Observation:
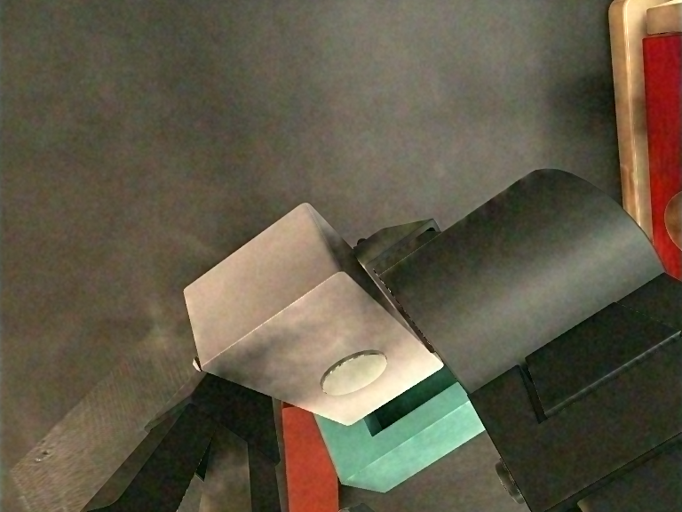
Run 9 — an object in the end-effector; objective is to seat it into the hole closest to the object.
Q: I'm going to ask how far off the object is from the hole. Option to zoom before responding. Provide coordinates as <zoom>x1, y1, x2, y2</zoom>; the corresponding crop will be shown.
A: <zoom>180, 202, 490, 512</zoom>
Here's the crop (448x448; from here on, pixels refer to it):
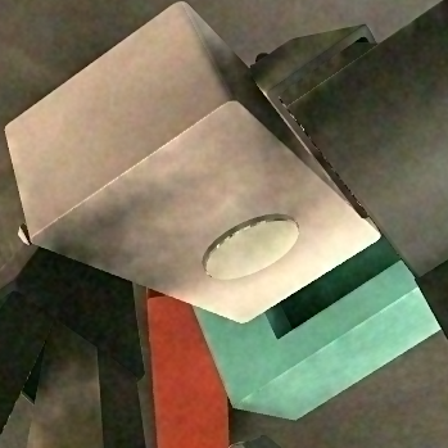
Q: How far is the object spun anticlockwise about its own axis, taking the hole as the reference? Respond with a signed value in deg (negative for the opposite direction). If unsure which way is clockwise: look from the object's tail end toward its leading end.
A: -1
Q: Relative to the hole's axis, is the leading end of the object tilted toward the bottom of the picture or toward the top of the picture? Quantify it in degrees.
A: up, 1 deg
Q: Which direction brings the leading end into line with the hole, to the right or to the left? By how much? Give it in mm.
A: left, 2 mm
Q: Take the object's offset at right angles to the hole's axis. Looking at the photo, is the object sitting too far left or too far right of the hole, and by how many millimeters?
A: Too far right, 2 mm
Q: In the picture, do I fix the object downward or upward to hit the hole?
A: Fix it upward in the picture.
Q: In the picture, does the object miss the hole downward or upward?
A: It misses downward in the picture.
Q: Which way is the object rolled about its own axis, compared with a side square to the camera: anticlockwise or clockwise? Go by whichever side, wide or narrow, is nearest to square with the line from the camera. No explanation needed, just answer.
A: clockwise
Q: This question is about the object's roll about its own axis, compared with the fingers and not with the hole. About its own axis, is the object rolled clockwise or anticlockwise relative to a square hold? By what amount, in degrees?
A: clockwise, 2 deg
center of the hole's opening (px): [318, 260]
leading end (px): [291, 240]
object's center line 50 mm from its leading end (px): [172, 159]
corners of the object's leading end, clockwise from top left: [209, 242], [336, 159], [383, 237], [243, 324]
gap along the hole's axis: 22 mm
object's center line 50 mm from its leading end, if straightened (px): [173, 155]
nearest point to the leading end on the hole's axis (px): [283, 235]
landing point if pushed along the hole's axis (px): [326, 265]
